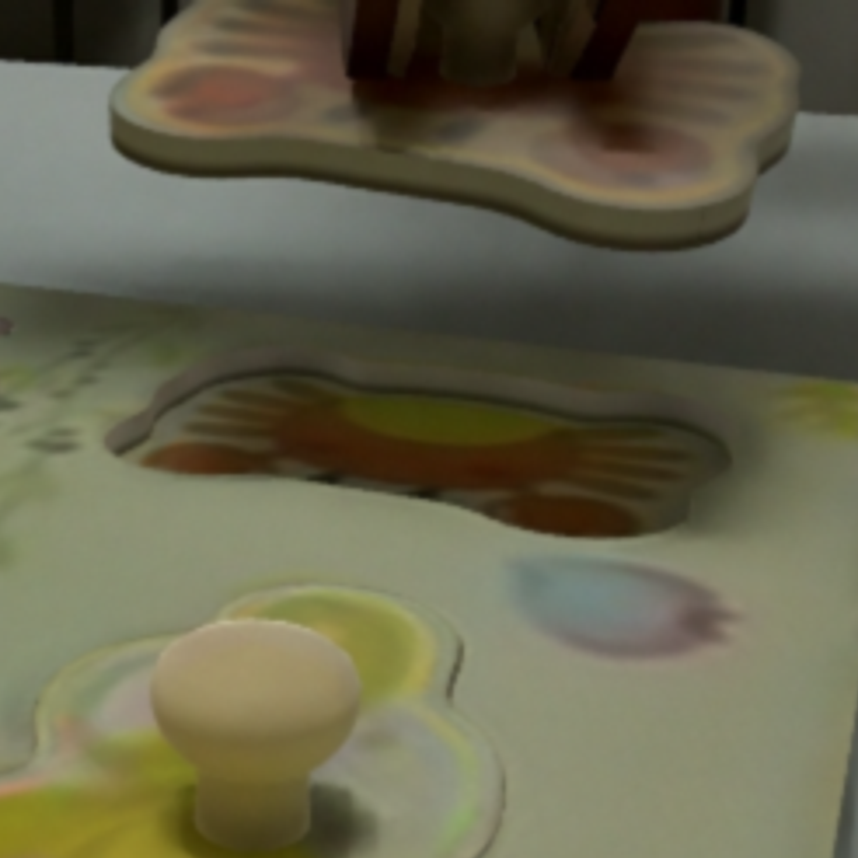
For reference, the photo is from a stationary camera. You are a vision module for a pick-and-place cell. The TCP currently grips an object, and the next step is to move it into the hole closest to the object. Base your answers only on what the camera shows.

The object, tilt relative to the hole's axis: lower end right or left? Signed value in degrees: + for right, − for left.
-1.4

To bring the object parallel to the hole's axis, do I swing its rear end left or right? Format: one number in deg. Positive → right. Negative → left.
-1.4

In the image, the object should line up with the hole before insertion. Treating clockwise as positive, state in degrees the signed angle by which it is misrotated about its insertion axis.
-2.9°

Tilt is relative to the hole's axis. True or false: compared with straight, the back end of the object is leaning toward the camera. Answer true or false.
true

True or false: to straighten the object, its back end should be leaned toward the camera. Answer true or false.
false
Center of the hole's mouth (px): [420, 428]
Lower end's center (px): [451, 112]
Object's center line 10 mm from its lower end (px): [461, 6]
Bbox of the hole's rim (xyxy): [108, 347, 738, 536]
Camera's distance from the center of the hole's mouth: 17.1 cm
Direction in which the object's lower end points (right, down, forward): [0.01, 0.79, 0.61]
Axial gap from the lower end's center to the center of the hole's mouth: 31.0 mm
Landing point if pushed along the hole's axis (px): [431, 428]
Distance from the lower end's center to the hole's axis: 1.0 mm
